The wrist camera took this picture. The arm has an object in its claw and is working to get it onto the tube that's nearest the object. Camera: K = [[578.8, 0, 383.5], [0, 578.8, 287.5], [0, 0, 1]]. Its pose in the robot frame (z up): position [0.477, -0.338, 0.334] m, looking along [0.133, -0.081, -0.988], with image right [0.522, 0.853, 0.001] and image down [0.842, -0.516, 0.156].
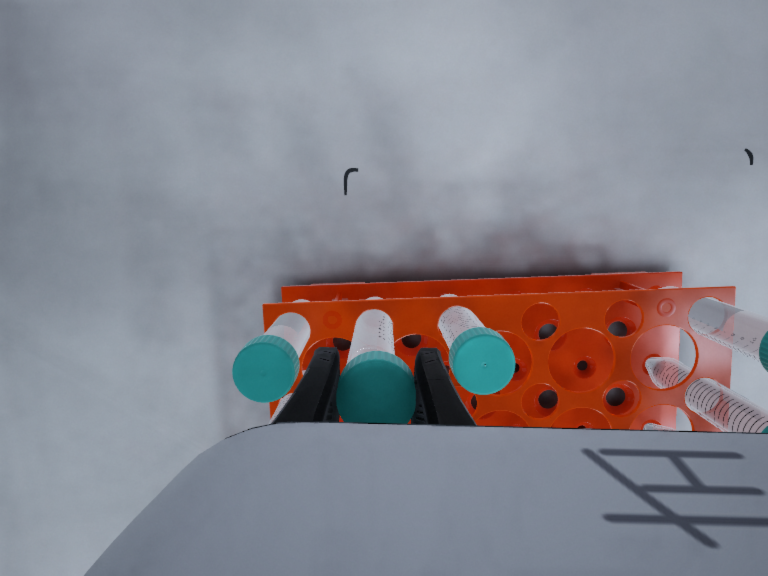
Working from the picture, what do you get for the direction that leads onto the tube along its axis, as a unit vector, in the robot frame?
[0.00, 0.00, -1.00]
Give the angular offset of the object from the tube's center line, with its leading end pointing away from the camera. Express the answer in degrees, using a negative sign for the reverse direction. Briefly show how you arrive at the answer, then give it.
If it were straight, the object would be seen about 19° from end-on
It's seen about 15° from end-on
Its back end leans 19 - 15 = 4° nearer to the camera, so its leading end points further from the camera
So: 4
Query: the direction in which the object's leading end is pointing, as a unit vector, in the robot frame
[0.05, -0.03, -1.00]
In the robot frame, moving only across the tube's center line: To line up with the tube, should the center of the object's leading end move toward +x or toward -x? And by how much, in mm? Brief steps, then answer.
Move to the right ≈ -2.1 mm, along [0.57, 0.82, 0.00]
Move further from the camera ≈ 4.8 mm, along [0.82, -0.57, 0.00]
x: -2.1 × 0.57 + 4.8 × 0.82 = 2.7 mm
So: +x, 2.7 mm
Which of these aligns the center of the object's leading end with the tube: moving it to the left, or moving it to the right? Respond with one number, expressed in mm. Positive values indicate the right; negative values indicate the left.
-2.1
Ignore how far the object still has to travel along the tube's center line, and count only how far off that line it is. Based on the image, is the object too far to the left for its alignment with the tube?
No
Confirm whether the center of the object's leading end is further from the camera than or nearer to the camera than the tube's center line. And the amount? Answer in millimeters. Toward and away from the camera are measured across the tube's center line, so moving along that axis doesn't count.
Nearer, 4.8 mm
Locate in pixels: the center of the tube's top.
[370, 369]
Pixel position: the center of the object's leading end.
[376, 388]
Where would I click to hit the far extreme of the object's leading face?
[374, 426]
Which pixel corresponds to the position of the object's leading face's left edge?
[337, 386]
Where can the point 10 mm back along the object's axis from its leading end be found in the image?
[376, 399]
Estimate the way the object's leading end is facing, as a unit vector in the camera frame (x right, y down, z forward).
[0.00, -0.10, 1.00]
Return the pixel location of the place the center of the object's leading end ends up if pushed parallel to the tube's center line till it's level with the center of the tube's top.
[377, 355]
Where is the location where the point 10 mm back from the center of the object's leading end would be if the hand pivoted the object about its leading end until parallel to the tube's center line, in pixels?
[376, 401]
